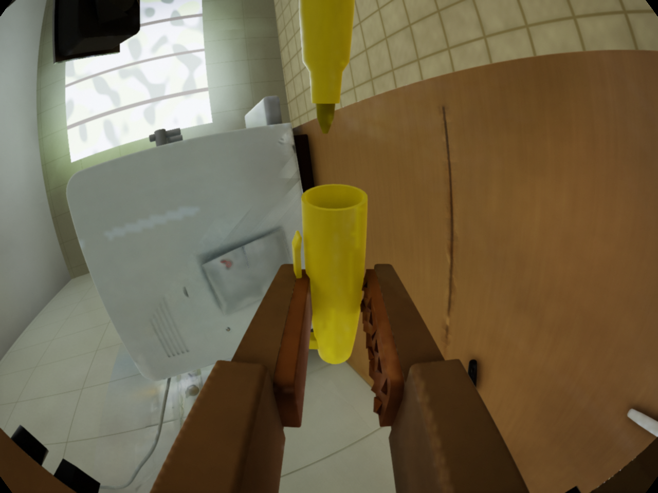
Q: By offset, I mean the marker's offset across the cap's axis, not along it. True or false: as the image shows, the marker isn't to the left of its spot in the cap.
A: False

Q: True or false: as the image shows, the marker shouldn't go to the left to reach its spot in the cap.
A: True

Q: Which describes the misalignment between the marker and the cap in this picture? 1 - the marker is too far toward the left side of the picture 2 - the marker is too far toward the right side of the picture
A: 1

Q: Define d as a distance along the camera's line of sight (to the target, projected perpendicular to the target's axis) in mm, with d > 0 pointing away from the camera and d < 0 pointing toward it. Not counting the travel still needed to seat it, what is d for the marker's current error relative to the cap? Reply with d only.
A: 3

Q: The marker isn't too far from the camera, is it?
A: Yes, it is.

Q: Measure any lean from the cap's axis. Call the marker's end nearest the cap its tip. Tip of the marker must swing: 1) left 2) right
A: 2

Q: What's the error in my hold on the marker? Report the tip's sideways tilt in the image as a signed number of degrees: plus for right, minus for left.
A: -2°

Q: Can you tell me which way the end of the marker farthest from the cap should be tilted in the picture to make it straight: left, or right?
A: Left
